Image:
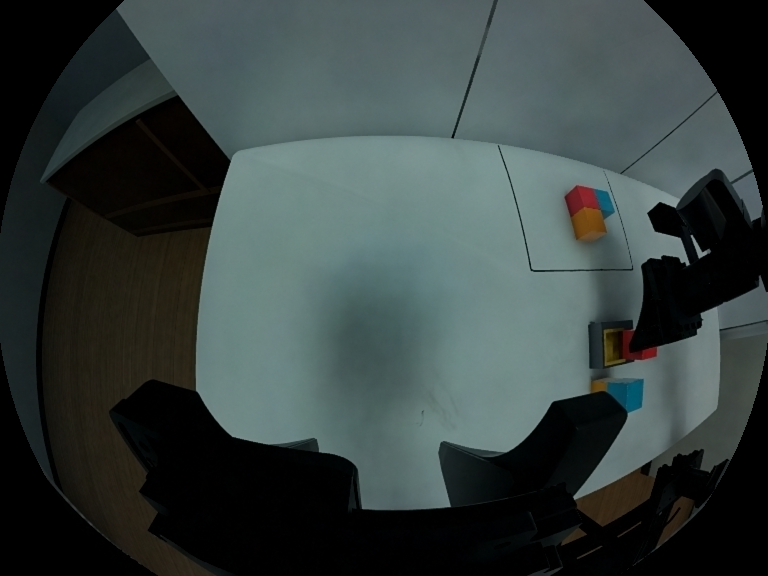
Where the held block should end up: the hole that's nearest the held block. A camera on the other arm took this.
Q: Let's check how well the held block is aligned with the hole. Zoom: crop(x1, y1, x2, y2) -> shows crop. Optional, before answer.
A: crop(560, 300, 660, 400)
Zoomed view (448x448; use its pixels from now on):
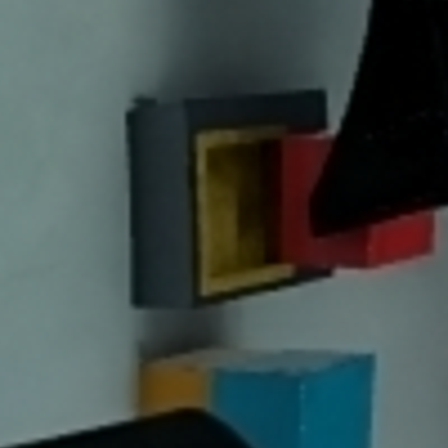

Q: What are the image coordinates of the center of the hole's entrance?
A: (247, 207)

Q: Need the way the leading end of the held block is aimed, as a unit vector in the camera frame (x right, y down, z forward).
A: [0.02, 0.15, 0.99]

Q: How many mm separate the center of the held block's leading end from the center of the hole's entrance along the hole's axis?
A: 15.2 mm

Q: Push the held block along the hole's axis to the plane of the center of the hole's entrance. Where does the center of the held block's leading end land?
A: (284, 198)

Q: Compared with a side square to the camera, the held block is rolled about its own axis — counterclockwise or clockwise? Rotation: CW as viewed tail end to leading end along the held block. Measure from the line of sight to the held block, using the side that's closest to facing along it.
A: counterclockwise

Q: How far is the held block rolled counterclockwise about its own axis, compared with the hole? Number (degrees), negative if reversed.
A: 0.0

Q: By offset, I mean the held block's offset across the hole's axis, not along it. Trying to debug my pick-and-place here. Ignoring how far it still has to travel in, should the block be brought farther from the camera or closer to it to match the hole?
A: Closer
